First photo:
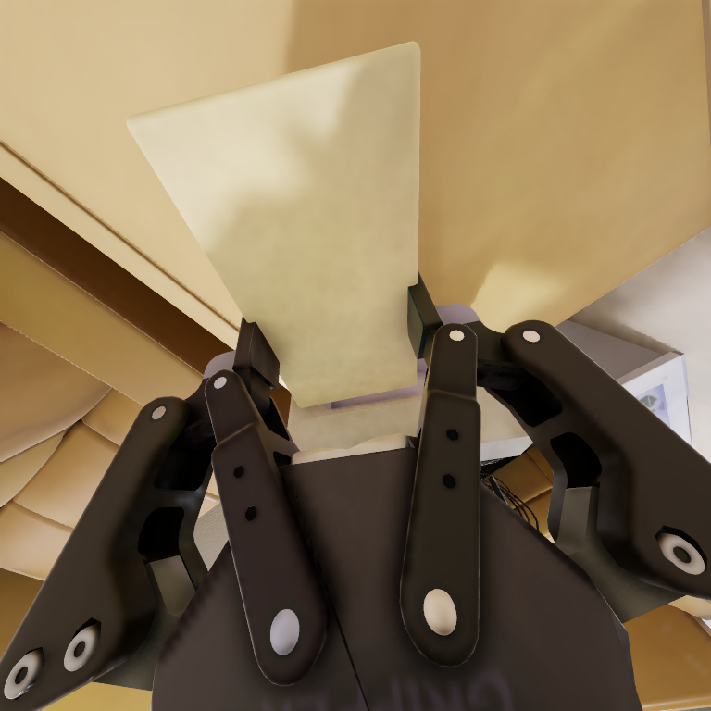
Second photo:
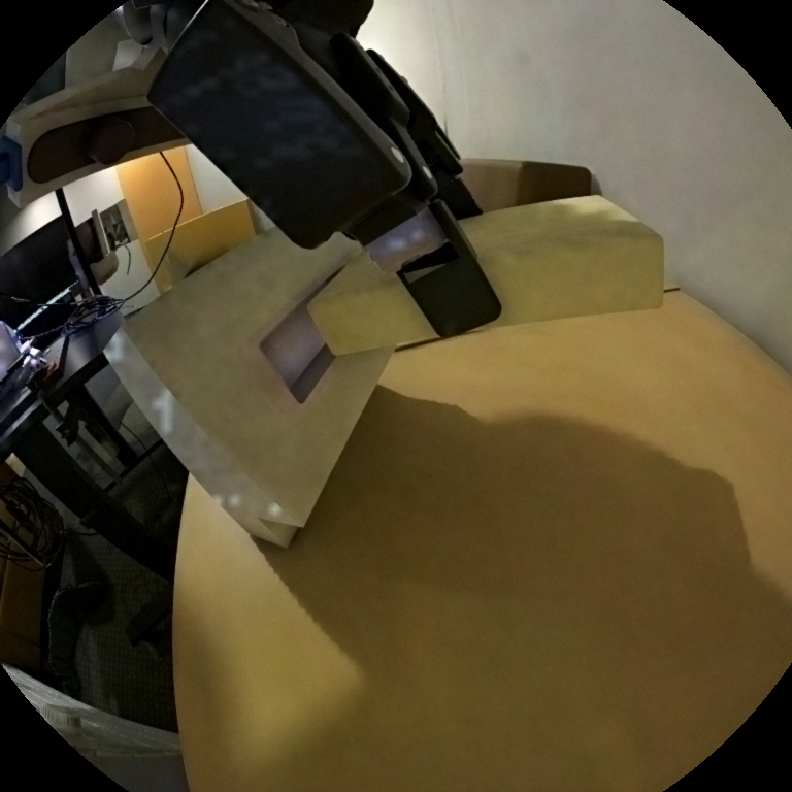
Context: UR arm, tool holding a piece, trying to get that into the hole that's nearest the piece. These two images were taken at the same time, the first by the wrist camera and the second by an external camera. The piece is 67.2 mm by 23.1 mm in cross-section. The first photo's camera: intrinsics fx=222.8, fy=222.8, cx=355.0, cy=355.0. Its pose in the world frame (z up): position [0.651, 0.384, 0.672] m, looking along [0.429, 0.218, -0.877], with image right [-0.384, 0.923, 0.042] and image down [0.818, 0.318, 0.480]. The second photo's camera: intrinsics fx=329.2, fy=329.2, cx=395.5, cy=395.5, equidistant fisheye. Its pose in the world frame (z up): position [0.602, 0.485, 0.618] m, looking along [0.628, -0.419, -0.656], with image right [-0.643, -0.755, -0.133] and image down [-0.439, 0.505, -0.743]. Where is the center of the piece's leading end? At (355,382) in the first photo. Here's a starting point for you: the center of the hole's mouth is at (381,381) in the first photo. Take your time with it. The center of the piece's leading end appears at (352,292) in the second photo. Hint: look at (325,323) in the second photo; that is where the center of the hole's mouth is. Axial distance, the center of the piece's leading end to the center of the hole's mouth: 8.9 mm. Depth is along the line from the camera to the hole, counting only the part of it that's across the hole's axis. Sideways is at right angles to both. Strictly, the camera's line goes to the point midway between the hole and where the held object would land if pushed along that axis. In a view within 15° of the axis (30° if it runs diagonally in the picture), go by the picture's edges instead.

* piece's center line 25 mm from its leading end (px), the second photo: (403,277)
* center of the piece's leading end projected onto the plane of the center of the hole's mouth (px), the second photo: (336,297)
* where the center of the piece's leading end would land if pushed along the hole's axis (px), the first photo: (357,391)
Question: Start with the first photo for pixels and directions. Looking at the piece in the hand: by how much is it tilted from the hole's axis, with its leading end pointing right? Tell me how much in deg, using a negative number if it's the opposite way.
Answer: 2
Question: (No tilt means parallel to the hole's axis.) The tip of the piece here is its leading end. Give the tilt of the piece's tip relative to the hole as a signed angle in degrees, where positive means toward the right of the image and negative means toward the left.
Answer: +2°
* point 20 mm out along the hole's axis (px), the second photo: (364,310)
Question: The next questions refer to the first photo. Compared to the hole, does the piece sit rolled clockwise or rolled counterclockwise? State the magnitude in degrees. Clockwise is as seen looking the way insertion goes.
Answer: 1° counterclockwise
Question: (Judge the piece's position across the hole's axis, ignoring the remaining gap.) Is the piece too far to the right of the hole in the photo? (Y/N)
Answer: N
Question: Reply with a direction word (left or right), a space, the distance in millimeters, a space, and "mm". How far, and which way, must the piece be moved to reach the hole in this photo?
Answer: right 16 mm
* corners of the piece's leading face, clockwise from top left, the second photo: (303,306), (367,244), (384,283), (332,358)
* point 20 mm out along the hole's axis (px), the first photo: (378,360)
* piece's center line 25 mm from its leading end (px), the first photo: (347,352)
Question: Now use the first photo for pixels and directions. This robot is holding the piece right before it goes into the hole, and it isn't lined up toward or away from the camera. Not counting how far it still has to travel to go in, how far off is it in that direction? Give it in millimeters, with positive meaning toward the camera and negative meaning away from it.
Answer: +4 mm
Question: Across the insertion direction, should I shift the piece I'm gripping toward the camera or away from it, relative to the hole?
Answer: I should shift it away from the camera.
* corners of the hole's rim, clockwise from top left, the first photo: (325,373), (430,356), (446,390), (325,410)
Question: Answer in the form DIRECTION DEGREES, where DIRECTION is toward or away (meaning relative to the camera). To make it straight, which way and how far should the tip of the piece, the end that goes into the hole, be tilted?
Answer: away 3
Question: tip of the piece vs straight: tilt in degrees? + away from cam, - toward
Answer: -3°
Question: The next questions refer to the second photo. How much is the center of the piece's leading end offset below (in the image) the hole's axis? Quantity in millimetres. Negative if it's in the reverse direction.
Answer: -9
